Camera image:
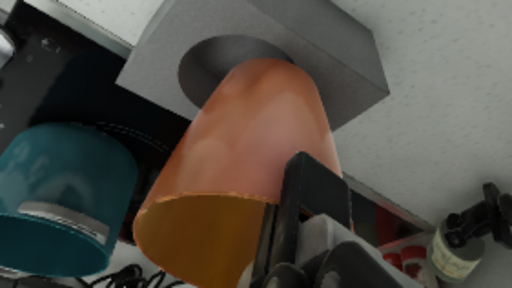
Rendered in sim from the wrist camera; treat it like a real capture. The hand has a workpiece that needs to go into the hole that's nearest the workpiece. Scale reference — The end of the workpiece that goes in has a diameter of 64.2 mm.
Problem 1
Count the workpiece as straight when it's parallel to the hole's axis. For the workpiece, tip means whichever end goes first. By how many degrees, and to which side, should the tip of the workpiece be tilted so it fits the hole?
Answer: 5° to the left
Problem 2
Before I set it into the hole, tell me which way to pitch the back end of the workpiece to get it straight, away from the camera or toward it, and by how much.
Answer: Away from the camera by 2°
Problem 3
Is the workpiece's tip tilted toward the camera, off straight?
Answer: No.
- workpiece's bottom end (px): (270, 93)
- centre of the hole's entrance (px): (239, 82)
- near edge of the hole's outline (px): (242, 35)
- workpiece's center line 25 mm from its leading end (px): (263, 131)
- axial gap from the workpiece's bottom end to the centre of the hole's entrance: 2.5 mm
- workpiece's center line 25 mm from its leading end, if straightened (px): (267, 133)
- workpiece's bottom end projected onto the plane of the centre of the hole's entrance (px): (270, 89)
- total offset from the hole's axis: 17.2 mm
